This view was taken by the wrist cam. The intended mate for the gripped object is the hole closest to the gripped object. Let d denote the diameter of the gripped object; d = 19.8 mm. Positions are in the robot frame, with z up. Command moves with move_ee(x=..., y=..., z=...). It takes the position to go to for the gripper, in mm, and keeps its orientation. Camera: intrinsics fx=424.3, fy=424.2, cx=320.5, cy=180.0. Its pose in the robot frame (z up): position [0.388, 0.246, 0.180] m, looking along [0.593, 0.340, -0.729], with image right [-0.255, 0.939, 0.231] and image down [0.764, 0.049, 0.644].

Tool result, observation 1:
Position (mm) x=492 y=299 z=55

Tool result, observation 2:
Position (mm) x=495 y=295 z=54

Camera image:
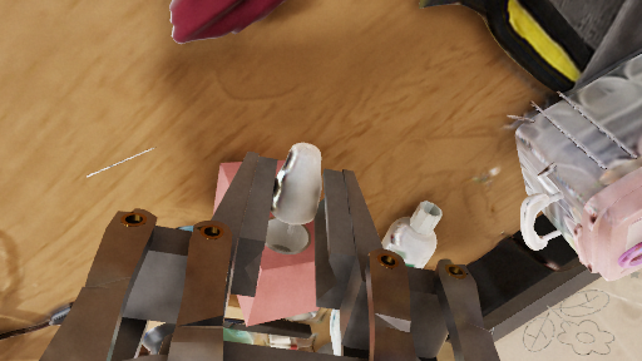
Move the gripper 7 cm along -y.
move_ee(x=495, y=225, z=54)

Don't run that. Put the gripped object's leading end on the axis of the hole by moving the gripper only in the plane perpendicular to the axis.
move_ee(x=495, y=296, z=51)
